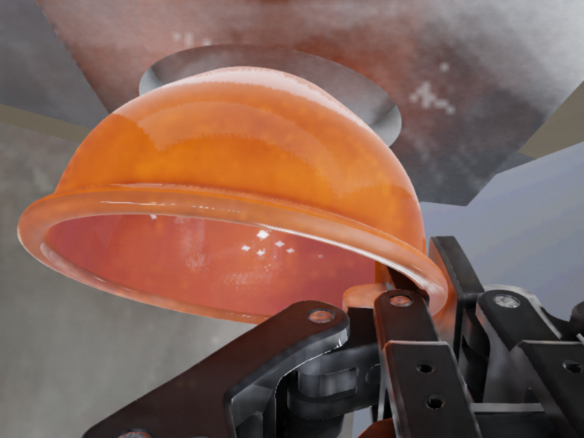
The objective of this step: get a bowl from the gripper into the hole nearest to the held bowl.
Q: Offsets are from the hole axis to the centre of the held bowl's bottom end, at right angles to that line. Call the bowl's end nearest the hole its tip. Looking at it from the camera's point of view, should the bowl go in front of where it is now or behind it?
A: behind

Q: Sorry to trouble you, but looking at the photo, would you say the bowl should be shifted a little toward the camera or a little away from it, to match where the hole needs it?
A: away

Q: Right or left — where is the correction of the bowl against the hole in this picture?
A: Right

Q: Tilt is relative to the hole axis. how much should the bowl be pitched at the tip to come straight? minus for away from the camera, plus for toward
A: +4°

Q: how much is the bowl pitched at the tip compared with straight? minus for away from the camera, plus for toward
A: -4°

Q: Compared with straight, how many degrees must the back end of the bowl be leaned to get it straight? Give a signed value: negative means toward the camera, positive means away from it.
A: +4°
